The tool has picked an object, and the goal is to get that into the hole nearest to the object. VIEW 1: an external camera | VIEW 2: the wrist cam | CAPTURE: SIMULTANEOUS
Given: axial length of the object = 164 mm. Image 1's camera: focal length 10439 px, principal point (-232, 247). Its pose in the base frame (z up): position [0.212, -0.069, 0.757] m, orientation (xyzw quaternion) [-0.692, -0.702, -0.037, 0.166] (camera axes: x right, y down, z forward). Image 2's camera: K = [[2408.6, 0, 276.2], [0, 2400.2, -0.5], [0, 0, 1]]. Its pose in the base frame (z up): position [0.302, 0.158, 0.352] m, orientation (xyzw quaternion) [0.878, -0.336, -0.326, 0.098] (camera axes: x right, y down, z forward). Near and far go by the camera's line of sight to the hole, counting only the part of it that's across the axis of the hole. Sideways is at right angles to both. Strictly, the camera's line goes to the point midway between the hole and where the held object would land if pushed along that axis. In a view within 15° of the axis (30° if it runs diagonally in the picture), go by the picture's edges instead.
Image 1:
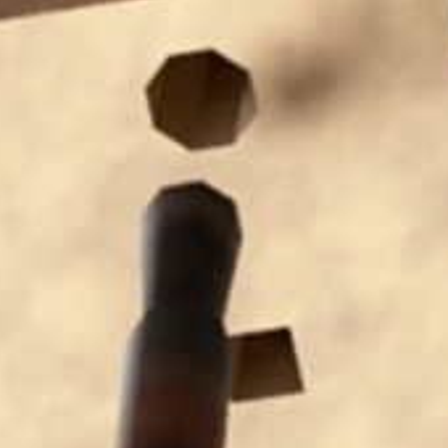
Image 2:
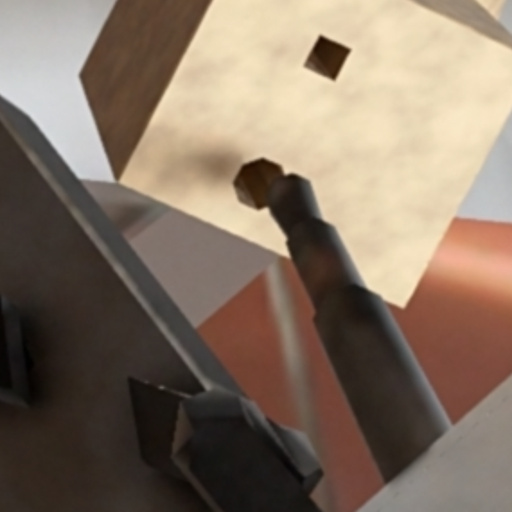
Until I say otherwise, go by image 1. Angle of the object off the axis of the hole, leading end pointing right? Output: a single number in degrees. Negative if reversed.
-2
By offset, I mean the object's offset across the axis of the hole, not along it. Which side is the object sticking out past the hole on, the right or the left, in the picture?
right
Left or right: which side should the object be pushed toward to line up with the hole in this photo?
left
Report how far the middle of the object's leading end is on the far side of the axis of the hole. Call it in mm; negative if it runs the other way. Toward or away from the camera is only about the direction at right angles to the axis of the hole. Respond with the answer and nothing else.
3.0
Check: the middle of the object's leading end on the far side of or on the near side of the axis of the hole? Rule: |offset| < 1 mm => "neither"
far side
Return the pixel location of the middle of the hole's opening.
(201, 99)
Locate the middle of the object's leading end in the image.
(192, 220)
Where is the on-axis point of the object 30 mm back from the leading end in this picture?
(172, 417)
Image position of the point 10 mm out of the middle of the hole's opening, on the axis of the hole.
(190, 161)
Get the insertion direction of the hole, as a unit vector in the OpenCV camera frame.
[0.11, -0.42, 0.90]
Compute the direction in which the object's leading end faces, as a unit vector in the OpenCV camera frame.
[0.08, -0.42, 0.90]
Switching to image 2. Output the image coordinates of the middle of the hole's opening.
(260, 184)
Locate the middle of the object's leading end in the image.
(288, 194)
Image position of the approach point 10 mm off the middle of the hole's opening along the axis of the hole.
(272, 207)
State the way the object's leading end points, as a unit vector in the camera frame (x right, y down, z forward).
[-0.15, -0.23, 0.96]
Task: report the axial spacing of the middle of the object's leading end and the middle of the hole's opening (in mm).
12.6 mm
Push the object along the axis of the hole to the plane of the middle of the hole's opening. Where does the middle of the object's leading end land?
(272, 165)
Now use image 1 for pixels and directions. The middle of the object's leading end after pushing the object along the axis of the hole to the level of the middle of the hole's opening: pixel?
(206, 141)
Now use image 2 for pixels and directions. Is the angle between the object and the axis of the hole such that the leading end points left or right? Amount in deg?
right, 1 deg
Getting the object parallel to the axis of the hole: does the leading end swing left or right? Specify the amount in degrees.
left, 1 deg
